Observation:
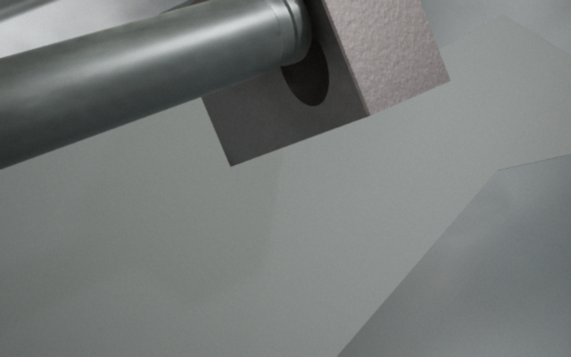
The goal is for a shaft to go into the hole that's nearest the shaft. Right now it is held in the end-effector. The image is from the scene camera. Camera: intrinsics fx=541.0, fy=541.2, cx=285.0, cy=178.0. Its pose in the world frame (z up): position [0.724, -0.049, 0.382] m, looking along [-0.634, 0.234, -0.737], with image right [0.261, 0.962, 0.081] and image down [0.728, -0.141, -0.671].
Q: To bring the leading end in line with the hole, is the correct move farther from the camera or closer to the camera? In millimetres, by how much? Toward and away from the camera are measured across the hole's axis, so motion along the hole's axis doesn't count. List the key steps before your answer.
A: Leading end at (289, 22), hole at (302, 64)
Gap along the axis ≈ 0.3 mm
Pushed straight in, it lands at (290, 21)
Its miss has a component of 1.6 px closer to the camera
Scale that way ≈ 2.14 px/mm
Offset = 1.6 / 2.14 = 0.7 mm
Answer: farther, 0.7 mm
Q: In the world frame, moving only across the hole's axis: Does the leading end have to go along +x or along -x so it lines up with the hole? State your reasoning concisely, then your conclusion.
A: Move down in the image ≈ 10.7 mm, along [0.61, 0.22, -0.76]
Move farther from the camera ≈ 0.8 mm, along [-0.72, -0.25, -0.65]
x: 10.7 × 0.61 + 0.8 × -0.72 = 6.0 mm
Answer: +x
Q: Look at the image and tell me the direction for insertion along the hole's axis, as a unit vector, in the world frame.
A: [-0.33, 0.94, 0.00]
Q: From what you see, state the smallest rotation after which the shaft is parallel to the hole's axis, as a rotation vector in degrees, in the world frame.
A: [0, 0, -1]
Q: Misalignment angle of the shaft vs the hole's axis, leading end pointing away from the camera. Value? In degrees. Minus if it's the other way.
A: 1
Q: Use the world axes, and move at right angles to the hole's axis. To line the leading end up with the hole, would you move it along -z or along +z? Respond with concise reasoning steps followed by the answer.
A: Move down in the image ≈ 10.7 mm, along [0.61, 0.22, -0.76]
Move farther from the camera ≈ 0.8 mm, along [-0.72, -0.25, -0.65]
z: 10.7 × -0.76 + 0.8 × -0.65 = -8.7 mm
Answer: -z
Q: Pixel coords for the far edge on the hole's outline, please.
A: (281, 70)
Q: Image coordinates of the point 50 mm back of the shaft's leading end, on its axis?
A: (90, 85)
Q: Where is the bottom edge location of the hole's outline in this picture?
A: (314, 106)
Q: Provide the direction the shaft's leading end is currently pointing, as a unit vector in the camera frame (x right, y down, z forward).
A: [0.81, -0.38, 0.44]
